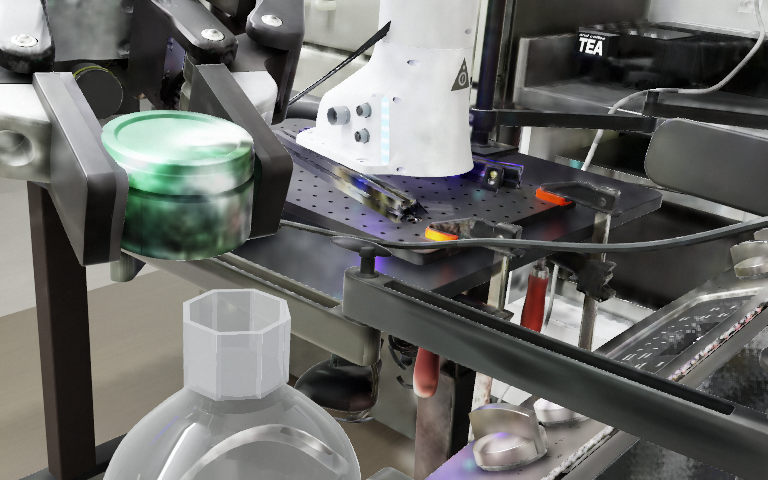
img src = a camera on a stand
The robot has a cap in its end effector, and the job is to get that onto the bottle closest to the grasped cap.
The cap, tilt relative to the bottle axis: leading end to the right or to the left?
Left
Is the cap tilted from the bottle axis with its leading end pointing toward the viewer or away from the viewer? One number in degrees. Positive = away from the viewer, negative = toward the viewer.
6.9
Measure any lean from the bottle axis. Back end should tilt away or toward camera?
away
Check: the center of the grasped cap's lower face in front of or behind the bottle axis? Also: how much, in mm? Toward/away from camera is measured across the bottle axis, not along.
In front, 6.2 mm
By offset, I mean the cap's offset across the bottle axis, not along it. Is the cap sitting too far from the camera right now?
No
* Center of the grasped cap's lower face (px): (176, 225)
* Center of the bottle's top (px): (236, 310)
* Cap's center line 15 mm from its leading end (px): (178, 158)
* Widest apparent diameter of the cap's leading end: 151 px
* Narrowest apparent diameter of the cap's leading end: 67 px
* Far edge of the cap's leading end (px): (178, 194)
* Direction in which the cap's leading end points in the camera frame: [-0.14, 0.88, 0.45]
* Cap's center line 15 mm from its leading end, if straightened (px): (175, 155)
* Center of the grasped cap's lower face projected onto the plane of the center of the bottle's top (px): (177, 323)
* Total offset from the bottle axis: 14.2 mm
